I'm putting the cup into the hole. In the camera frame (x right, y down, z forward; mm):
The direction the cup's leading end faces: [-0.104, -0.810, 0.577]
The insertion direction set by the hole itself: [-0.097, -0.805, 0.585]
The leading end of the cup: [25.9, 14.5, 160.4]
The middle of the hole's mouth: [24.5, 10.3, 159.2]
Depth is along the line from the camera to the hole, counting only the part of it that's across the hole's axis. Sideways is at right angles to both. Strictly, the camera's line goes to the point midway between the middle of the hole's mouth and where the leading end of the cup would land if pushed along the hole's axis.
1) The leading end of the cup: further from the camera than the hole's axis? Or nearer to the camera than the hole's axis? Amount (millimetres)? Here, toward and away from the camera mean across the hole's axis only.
Further, 3.6 mm
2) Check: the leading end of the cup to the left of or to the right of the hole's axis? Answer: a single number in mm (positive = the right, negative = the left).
+0.2
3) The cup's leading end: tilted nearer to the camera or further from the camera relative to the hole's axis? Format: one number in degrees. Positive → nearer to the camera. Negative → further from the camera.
+0.6
